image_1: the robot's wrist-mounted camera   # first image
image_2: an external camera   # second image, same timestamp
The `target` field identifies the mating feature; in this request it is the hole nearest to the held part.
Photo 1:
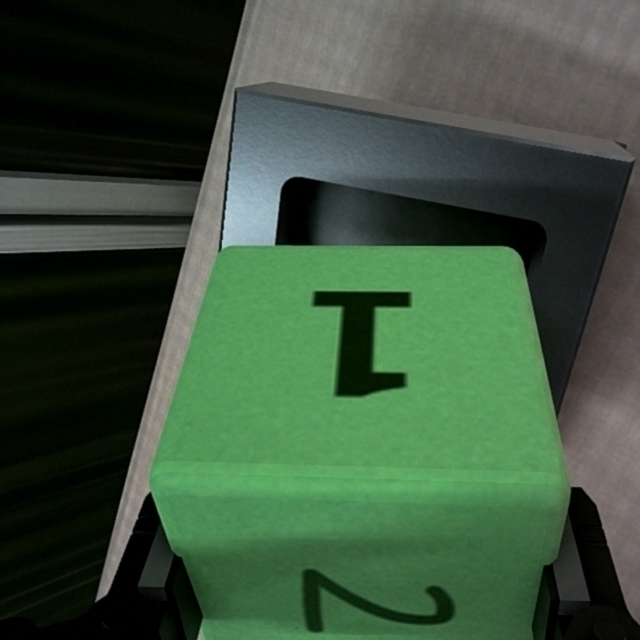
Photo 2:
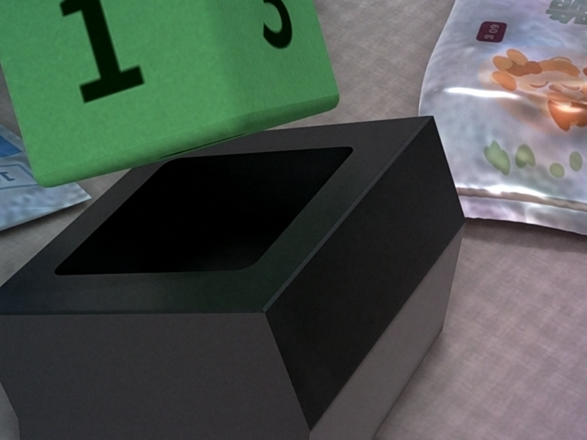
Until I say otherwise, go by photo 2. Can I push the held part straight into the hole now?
No. Tilt the held part's tail end 5 degrees left and 21 degrees to the near side, pivoting on its leading end. Roll it 9 degrees clockwise, as seen from its tail end. Move the held part 3.6 mm left and 0.9 mm to the far side. Then slide it straight in.
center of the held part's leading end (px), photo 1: [371, 350]
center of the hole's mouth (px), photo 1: [393, 322]
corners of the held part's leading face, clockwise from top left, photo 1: [220, 242], [527, 243], [496, 439], [251, 433]
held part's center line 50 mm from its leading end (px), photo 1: [365, 509]
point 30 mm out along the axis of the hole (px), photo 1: [379, 363]
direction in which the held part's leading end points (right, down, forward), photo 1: [0.08, -0.65, 0.75]
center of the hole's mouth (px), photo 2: [205, 208]
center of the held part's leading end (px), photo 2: [194, 148]
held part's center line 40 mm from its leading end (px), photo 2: [157, 17]
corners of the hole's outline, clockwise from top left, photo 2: [43, 275], [170, 158], [363, 143], [249, 270]
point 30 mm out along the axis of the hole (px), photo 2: [171, 120]
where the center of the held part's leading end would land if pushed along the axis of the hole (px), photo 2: [217, 205]
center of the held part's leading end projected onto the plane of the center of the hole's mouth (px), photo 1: [380, 325]
